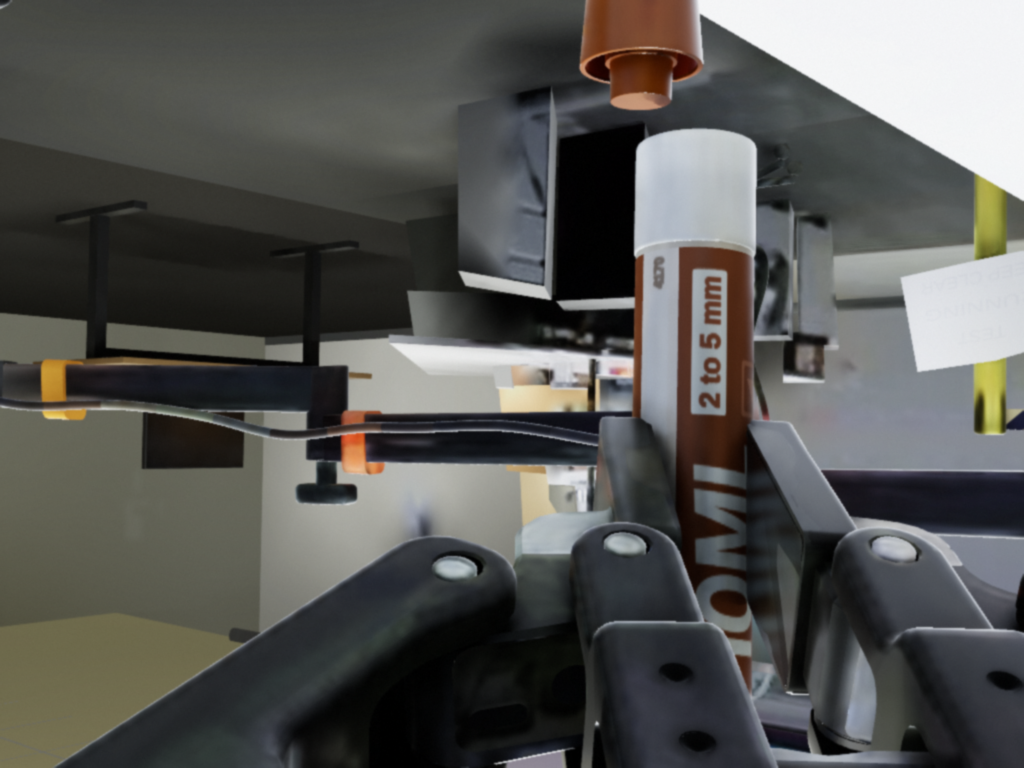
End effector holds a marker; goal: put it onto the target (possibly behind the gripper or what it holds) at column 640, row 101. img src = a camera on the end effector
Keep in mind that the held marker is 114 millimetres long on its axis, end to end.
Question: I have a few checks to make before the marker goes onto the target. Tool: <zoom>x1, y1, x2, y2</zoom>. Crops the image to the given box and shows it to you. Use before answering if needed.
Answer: <zoom>480, 20, 830, 370</zoom>
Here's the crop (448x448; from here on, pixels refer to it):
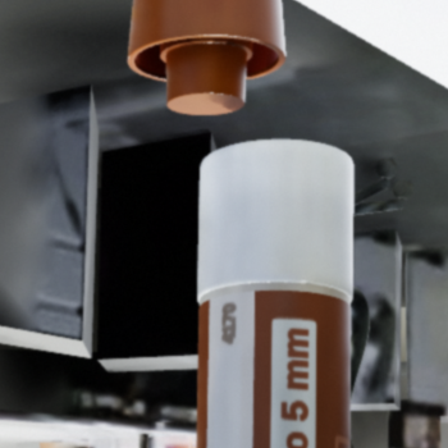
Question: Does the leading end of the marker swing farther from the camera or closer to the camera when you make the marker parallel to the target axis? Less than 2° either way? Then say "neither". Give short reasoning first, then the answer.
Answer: If it were straight, the marker would be seen about 76° from end-on
It's seen about 71° from end-on
Its rear end leans 76 - 71 = 5° closer to the camera, so its leading end points farther from the camera
=> Closer
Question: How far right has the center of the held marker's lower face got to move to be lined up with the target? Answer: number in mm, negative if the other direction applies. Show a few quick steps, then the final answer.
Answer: Leading end at [276, 164], target at [205, 104]
Gap along the axis ≈ 7.4 mm
Pushed straight on, it lands at [276, 102]
Its miss has a component of 70.8 px right
Scale that way ≈ 8.54 px/mm
Offset = 70.8 / 8.54 = 8.3 mm
=> -8.3
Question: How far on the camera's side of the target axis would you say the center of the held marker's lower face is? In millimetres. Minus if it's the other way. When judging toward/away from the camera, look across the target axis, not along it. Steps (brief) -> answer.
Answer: Leading end at [276, 164], target at [205, 104]
Gap along the axis ≈ 7.4 mm
Pushed straight on, it lands at [276, 102]
Its miss has a component of 0.4 px closer to the camera
Scale that way ≈ 2.4 px/mm
Offset = 0.4 / 2.4 = 0.2 mm
=> +0.2
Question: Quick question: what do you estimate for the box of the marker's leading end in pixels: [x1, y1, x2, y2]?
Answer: [199, 137, 353, 189]
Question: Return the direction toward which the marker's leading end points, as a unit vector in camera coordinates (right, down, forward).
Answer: [0.03, -0.99, 0.14]
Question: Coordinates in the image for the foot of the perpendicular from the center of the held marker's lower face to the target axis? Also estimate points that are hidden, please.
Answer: [205, 166]
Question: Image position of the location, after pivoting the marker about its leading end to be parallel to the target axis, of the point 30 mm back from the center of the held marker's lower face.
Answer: [274, 419]
